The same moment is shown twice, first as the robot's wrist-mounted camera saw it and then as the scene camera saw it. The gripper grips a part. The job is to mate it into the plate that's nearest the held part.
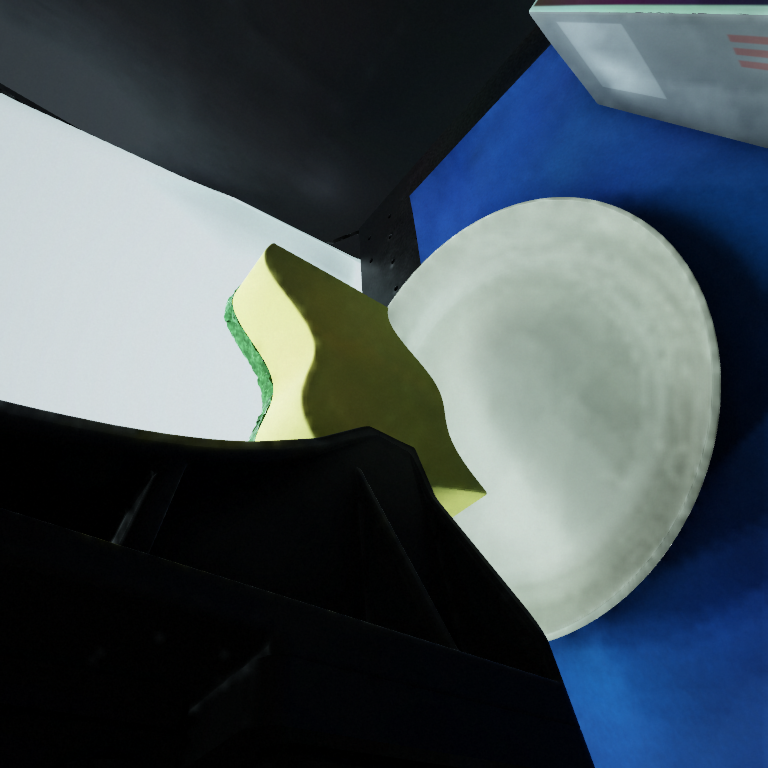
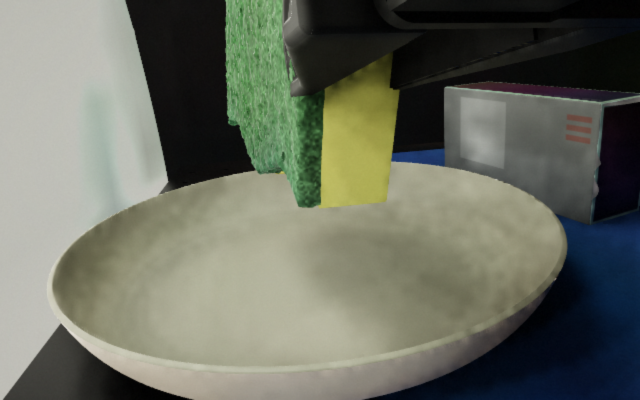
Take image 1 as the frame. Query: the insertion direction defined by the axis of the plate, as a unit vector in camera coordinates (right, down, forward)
[0.77, 0.28, 0.56]
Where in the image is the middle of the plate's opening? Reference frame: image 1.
(457, 399)
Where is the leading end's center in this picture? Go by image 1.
(413, 406)
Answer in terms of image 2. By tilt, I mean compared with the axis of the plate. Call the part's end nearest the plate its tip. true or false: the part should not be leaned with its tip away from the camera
true
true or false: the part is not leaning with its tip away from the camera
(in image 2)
false
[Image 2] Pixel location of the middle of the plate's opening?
(305, 222)
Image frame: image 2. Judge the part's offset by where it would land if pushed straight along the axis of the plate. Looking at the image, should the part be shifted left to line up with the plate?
No
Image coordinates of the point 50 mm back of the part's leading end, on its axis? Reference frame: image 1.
(321, 373)
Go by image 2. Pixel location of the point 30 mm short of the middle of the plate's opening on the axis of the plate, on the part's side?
(299, 153)
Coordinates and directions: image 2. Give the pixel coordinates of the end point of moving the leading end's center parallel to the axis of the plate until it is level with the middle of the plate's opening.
(297, 231)
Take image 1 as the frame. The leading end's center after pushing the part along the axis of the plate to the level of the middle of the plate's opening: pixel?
(454, 420)
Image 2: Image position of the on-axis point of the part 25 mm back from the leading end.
(292, 105)
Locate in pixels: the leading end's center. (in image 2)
(291, 169)
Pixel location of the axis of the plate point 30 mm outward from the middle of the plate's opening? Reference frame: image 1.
(410, 381)
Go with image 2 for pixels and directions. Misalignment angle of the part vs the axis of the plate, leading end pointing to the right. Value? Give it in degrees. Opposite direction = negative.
-6
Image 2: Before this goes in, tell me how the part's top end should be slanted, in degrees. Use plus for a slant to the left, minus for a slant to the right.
+6°
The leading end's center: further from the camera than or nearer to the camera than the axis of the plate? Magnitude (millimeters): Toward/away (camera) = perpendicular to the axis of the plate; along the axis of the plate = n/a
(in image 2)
nearer, 9 mm
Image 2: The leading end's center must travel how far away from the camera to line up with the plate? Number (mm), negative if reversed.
9
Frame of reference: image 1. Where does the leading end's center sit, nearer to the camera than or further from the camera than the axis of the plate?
nearer
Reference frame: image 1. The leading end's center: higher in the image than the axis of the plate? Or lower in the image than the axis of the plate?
lower
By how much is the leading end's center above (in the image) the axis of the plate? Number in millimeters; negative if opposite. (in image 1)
-10
